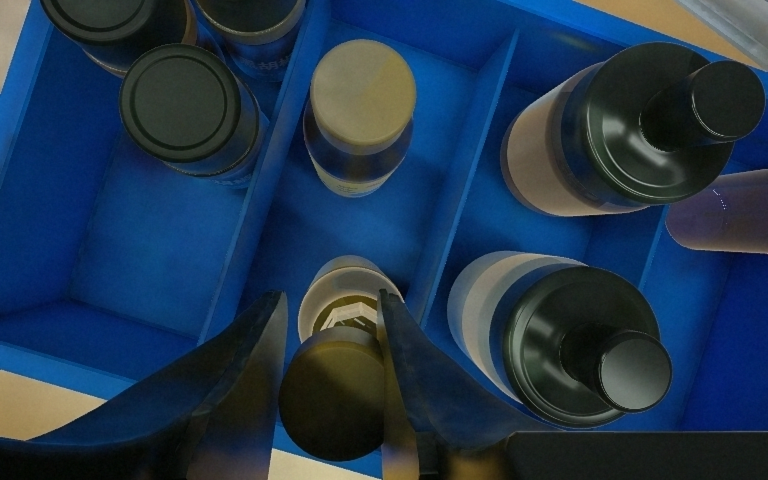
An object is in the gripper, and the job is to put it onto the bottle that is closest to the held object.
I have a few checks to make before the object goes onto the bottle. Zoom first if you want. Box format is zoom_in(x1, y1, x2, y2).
zoom_in(230, 250, 460, 480)
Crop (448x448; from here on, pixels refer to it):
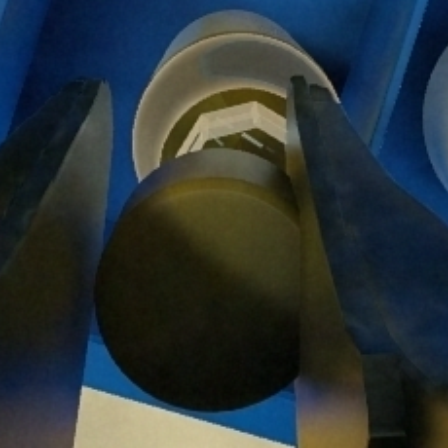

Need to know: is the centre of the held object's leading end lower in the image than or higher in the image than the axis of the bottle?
Lower

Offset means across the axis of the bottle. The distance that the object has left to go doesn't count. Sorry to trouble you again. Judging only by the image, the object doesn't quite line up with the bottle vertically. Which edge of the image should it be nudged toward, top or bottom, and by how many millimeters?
Top, 7 mm

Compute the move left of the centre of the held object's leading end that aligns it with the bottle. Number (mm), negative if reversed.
-4

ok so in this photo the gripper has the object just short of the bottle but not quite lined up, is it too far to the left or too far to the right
too far to the left

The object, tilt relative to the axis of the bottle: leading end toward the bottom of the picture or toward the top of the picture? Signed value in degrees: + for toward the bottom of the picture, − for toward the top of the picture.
-1

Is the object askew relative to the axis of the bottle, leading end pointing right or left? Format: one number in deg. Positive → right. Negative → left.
1

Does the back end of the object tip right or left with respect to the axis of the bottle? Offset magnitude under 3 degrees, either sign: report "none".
none
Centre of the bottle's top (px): (246, 195)
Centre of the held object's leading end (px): (217, 251)
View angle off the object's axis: 16 degrees
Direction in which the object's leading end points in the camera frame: [-0.05, -0.03, 1.00]
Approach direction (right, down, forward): [-0.08, -0.02, 1.00]
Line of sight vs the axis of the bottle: 12 degrees

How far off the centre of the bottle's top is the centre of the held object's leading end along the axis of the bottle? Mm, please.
Unclear from nearly end-on: roughly 0 to 6 mm. A side view would settle it.
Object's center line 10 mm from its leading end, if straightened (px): (217, 273)
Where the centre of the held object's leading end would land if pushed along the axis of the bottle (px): (217, 244)
